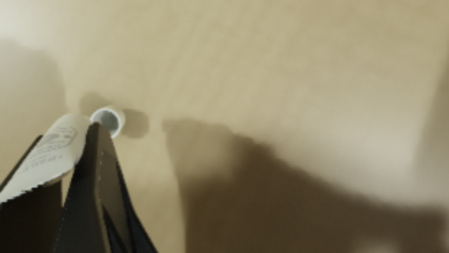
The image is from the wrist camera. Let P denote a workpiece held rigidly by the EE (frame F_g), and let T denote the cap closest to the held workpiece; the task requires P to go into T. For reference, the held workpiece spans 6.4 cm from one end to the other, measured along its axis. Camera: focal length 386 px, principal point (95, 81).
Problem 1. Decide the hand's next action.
Swing the workpiece's back end 6 deg toward the top of the picture, pivoting on its leading end. Move the workpiece 0.27 cm to the right and 0.48 cm toward the bottom of the picture. Then slide it straight in.
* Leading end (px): (84, 123)
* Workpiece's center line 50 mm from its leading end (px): (44, 169)
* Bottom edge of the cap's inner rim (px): (105, 137)
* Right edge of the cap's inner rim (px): (118, 124)
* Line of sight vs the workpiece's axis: 19 deg
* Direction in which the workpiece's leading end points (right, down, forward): [0.19, -0.14, 0.97]
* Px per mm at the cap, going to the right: 2.1
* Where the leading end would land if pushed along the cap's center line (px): (99, 113)
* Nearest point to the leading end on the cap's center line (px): (90, 135)
